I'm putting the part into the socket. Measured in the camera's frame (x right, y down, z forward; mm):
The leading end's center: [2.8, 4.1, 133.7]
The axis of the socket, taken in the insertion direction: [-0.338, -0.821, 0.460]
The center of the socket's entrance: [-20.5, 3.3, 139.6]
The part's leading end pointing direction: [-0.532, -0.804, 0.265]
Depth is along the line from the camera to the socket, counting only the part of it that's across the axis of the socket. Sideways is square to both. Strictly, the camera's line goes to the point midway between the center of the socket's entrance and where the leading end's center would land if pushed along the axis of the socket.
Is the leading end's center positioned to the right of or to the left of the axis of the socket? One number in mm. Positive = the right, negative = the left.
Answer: +21.2
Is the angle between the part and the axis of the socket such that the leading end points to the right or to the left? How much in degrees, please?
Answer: Left, 12°
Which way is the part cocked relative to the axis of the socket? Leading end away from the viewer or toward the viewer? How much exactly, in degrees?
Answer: Toward, 11°
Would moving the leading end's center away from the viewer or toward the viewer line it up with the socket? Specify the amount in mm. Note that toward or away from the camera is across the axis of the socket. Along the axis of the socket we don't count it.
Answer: Away, 2.5 mm
